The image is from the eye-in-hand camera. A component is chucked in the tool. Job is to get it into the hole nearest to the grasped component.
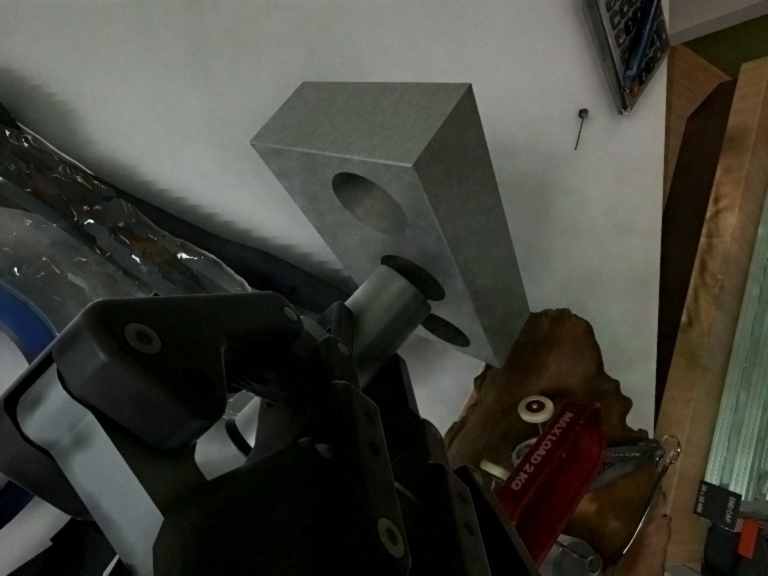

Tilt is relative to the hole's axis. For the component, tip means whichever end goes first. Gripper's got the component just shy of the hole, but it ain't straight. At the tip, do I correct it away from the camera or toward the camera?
Away
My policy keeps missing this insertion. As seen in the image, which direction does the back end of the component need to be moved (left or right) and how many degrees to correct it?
Right, 9 degrees
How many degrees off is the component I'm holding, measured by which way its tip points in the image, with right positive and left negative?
9°
